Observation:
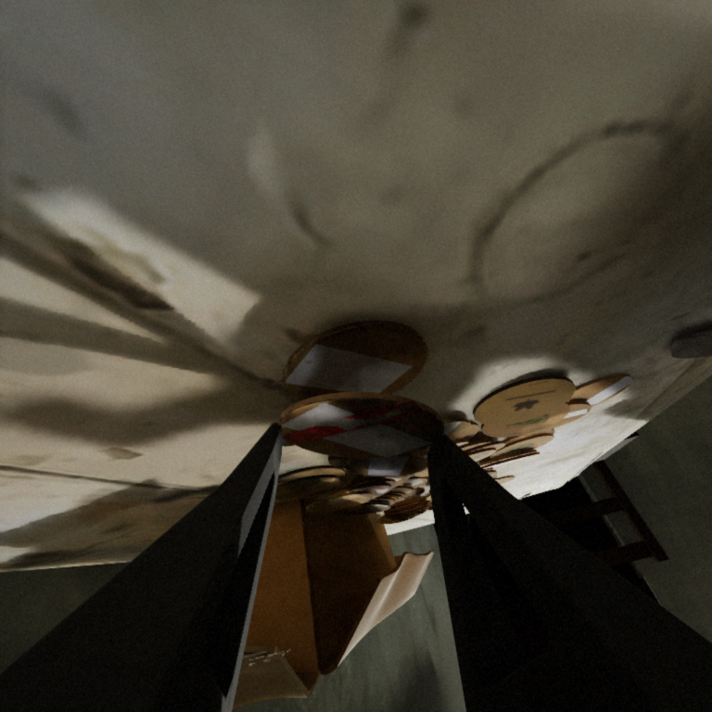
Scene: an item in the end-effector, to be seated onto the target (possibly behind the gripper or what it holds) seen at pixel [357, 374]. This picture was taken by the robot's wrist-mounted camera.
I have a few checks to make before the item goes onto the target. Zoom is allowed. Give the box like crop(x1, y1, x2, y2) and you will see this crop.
crop(160, 270, 460, 570)
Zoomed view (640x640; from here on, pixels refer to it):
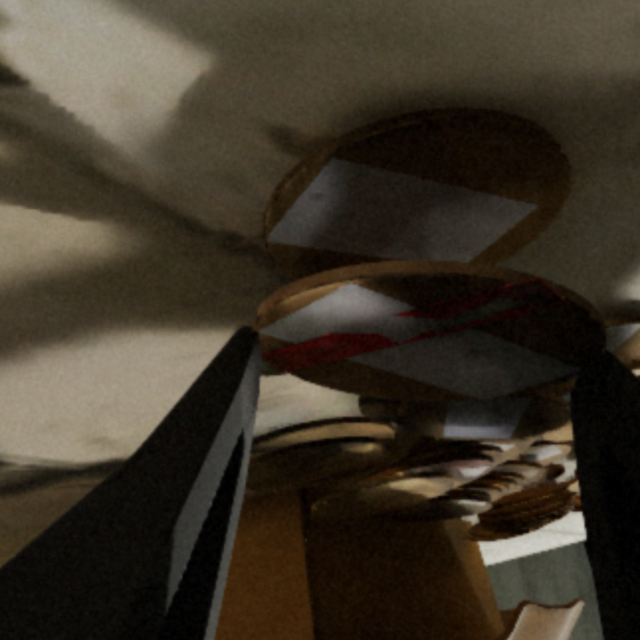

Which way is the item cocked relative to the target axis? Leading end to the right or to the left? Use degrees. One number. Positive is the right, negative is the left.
13

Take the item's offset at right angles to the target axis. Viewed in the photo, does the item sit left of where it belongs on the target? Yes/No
Yes

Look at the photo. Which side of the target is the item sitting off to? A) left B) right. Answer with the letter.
A

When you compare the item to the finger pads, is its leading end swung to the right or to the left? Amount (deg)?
Can't tell exactly from this view: somewhere between 8° left and 26° right. A closer look or another angle would help.

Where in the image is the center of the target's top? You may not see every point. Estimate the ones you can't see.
[422, 222]

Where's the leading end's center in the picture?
[428, 340]

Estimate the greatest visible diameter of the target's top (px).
314 px

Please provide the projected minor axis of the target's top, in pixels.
166 px

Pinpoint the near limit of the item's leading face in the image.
[406, 260]

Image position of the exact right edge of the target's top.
[572, 185]

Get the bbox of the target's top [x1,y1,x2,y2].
[263, 118, 569, 295]

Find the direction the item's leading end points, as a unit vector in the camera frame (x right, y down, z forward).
[0.03, -0.82, 0.56]

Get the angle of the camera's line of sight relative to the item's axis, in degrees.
69°

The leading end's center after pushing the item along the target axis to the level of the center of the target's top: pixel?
[402, 229]

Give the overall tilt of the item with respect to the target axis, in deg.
13°
